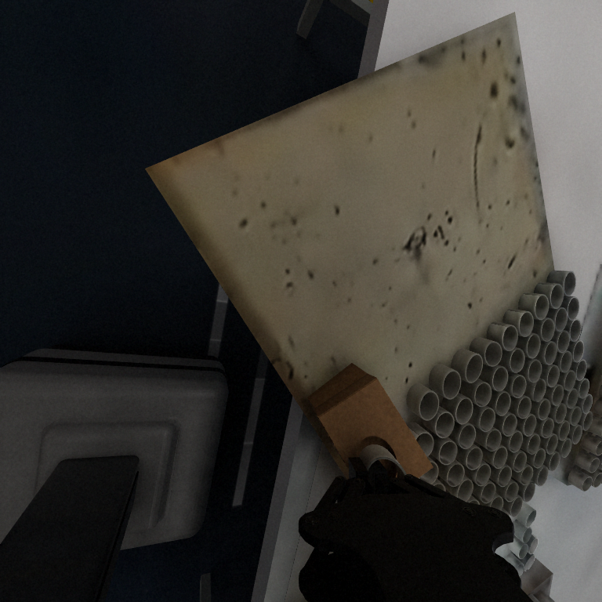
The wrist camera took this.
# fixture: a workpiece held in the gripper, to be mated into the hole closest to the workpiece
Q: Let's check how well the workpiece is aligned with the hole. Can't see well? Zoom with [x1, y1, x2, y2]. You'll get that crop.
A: [330, 410, 430, 510]
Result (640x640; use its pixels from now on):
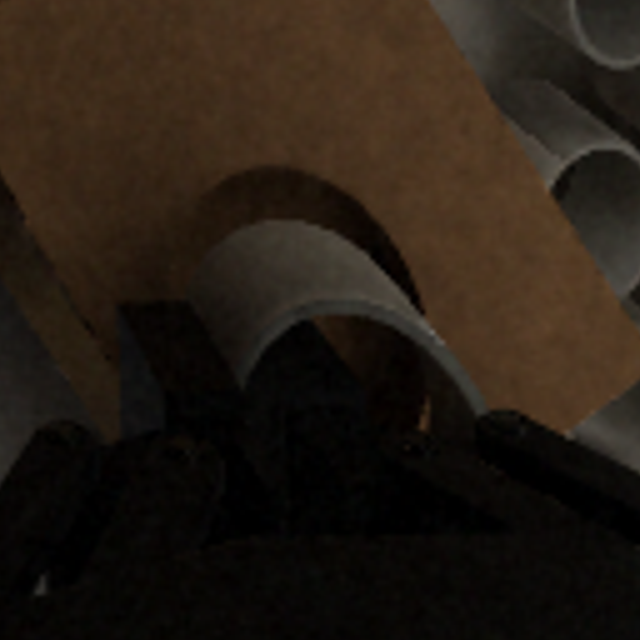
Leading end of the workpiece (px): [307, 381]
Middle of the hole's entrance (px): [299, 326]
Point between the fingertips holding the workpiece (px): [200, 378]
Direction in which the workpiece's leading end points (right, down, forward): [-0.03, 0.13, 0.99]
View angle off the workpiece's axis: 31°
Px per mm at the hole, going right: 8.7
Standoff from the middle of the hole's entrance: 8.9 mm
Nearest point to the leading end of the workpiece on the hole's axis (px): [325, 365]
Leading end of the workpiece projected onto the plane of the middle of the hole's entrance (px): [281, 342]
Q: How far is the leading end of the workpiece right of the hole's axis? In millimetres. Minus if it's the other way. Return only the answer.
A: -2.1
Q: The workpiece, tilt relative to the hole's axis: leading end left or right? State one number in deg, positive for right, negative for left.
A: -1
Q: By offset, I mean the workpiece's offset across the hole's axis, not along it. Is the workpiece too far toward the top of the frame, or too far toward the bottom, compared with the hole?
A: Too far toward the bottom
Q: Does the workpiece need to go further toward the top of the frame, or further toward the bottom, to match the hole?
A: Further toward the top
